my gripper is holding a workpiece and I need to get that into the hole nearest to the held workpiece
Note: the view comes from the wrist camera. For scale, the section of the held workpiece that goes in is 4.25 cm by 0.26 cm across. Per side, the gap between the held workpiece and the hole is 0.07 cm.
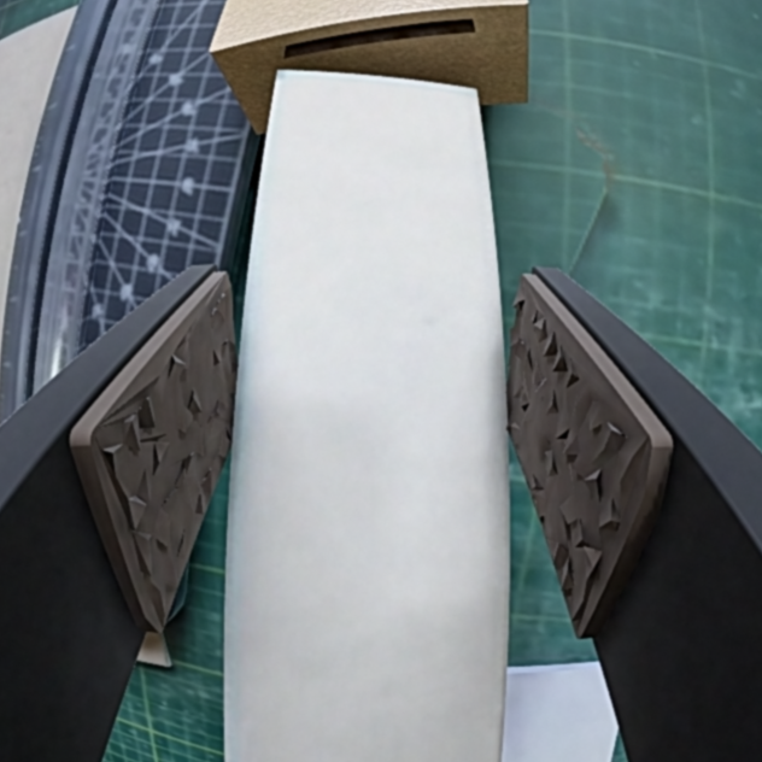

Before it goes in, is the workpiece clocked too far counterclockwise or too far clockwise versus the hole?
clockwise
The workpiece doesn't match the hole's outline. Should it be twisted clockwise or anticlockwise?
anticlockwise
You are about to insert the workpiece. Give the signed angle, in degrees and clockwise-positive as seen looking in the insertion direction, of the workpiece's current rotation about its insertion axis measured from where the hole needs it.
+17°
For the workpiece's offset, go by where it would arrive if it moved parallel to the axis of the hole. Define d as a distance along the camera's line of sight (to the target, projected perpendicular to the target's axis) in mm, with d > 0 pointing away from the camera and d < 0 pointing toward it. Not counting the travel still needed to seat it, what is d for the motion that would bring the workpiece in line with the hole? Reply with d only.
-4.0
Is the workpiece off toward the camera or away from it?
away
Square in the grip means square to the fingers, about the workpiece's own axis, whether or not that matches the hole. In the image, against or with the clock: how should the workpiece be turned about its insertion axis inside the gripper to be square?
against the clock
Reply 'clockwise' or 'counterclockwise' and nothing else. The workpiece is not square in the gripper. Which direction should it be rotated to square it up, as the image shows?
counterclockwise
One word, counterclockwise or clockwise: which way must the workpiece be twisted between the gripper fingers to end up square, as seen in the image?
counterclockwise
